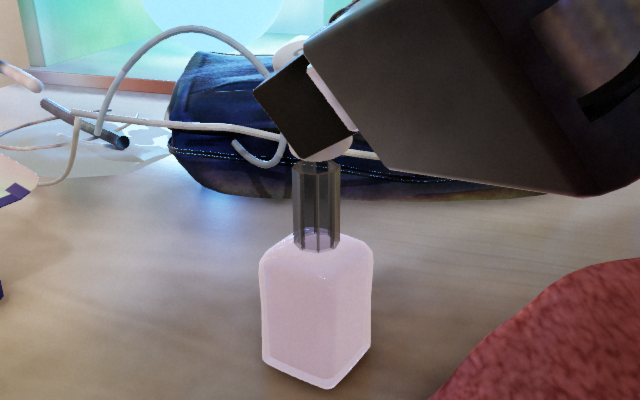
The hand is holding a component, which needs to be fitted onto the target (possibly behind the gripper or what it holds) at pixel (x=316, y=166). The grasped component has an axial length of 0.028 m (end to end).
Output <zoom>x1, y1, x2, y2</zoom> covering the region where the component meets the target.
<zoom>290, 100, 390, 200</zoom>
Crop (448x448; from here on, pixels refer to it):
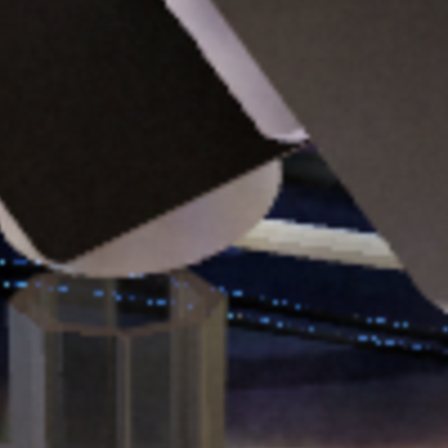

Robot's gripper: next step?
Swing the component's back end 8° right and 15° away from the camera, pivoting on its lower end. Move the component 1 mm left and 2 mm toward the camera. Then slide it straight on.
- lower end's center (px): (138, 193)
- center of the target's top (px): (117, 298)
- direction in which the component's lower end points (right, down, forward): [0.14, 0.77, 0.63]
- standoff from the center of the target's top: 6 mm
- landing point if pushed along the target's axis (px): (138, 285)
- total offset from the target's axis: 3 mm
